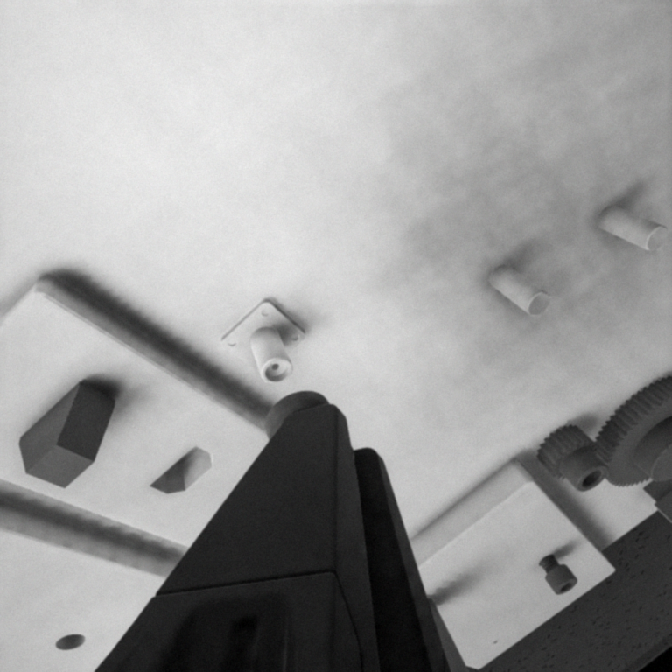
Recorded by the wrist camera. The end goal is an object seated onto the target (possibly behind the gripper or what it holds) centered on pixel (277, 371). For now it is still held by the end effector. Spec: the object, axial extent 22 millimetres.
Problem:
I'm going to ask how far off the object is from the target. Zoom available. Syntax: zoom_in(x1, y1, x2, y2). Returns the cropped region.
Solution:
zoom_in(190, 310, 350, 470)
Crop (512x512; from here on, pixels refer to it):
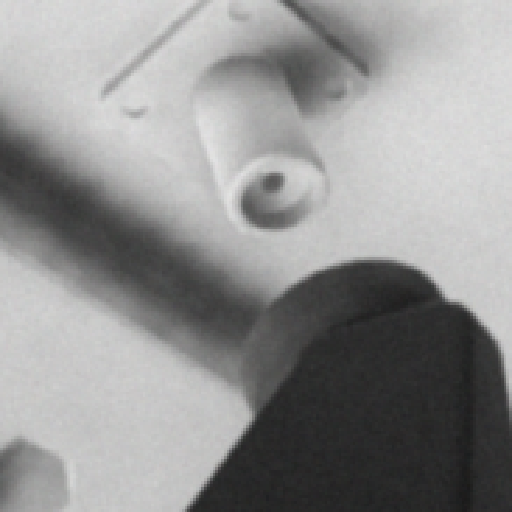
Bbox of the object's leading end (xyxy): [237, 254, 446, 428]

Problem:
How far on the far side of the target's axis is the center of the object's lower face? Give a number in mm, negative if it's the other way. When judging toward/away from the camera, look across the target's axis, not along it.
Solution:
-3.5

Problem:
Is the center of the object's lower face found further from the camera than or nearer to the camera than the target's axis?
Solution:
Nearer
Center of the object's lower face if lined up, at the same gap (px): (352, 381)
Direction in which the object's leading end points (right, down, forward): [-0.38, -0.50, 0.78]

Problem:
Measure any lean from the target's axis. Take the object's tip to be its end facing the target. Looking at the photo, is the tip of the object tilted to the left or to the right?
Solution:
To the left.

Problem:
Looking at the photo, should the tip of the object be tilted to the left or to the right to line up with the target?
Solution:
To the right.
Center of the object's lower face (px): (344, 344)
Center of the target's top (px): (279, 198)
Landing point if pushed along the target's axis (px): (271, 163)
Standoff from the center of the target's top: 21.2 mm
